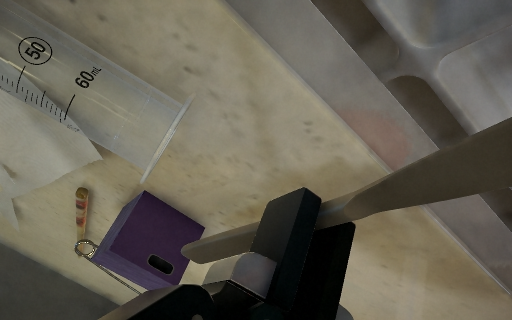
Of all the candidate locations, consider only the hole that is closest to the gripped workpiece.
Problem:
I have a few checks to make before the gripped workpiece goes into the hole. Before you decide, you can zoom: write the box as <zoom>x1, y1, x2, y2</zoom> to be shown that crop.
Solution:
<zoom>130, 180, 250, 300</zoom>
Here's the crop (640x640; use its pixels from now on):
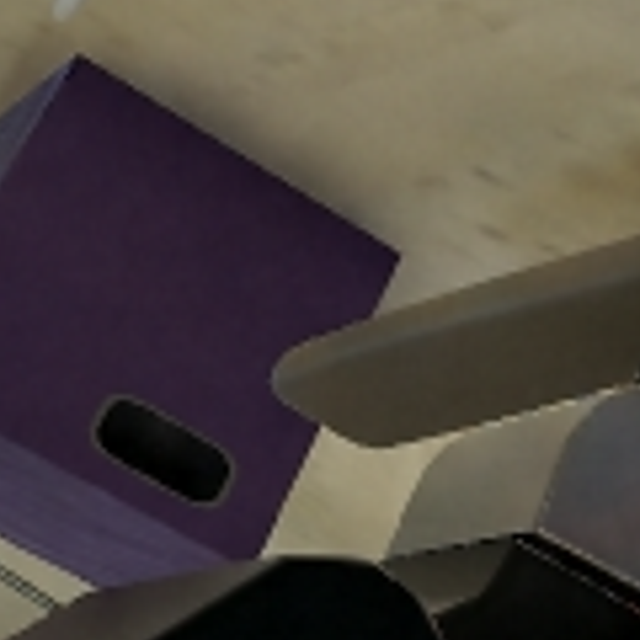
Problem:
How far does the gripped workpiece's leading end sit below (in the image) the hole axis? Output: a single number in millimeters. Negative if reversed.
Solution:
-0.2
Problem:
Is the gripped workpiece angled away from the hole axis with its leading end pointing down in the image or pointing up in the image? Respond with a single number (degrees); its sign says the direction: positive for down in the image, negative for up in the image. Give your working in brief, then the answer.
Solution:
Leading end at (323, 403)
50 mm back along its center line: (575, 326)
If it were straight, that would be at (577, 328)
The difference has a component of 2.7 px up in the image
At about 12.57 px/mm, that's 2.7 / 12.57 = 0.2 mm
Its rear end leans asin(0.2 / 50) = 0° that way
So: 0
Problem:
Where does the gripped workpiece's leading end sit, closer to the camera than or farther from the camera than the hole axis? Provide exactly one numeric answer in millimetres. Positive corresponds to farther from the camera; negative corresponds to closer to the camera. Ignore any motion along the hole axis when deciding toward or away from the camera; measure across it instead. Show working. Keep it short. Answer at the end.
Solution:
Leading end at (323, 403), hole at (164, 451)
Gap along the axis ≈ 30.7 mm
Pushed straight in, it lands at (210, 436)
Its miss has a component of 48.5 px farther from the camera
Scale that way ≈ 8.79 px/mm
Offset = 48.5 / 8.79 = 5.5 mm
So: +5.5
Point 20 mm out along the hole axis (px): (233, 431)
